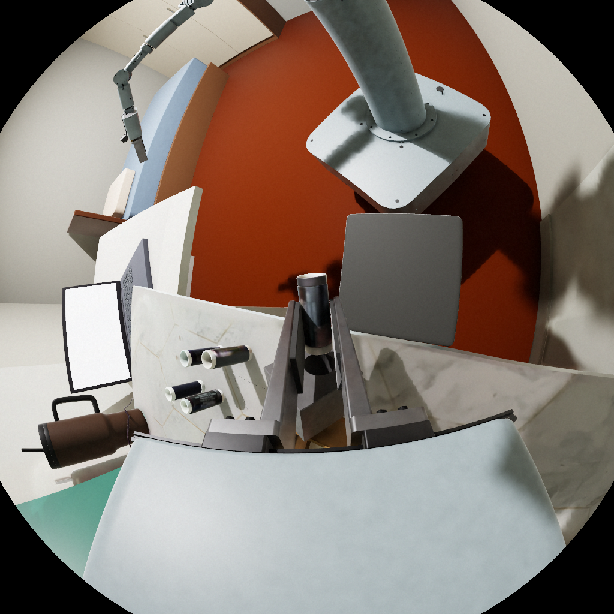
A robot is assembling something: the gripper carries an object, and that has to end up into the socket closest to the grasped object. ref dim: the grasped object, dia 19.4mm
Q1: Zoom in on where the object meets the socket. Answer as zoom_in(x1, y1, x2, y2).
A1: zoom_in(250, 260, 400, 410)
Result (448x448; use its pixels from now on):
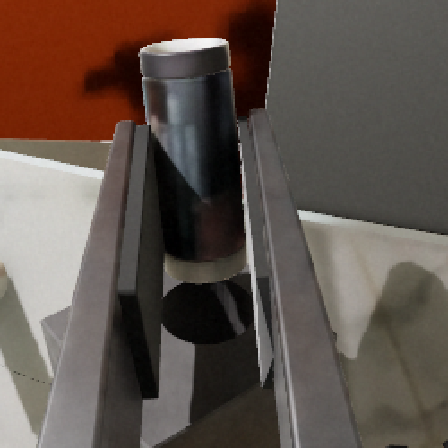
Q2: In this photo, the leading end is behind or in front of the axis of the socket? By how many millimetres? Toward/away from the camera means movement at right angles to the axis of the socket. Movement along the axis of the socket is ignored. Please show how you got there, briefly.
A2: Leading end at [205, 265], socket at [206, 309]
Gap along the axis ≈ 12.0 mm
Pushed straight in, it lands at [207, 301]
Its miss has a component of 7.7 px away from the viewer
Scale that way ≈ 2.88 px/mm
Offset = 7.7 / 2.88 = 2.7 mm
Answer: 2.7 mm behind
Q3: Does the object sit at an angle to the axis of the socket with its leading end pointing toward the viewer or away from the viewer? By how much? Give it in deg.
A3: 16° toward
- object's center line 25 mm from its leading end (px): [195, 163]
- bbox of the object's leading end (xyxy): [165, 248, 247, 284]
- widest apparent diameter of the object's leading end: 82 px
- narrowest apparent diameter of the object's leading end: 35 px
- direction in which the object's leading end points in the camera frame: [0.11, 0.96, 0.27]
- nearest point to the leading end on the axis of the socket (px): [205, 273]
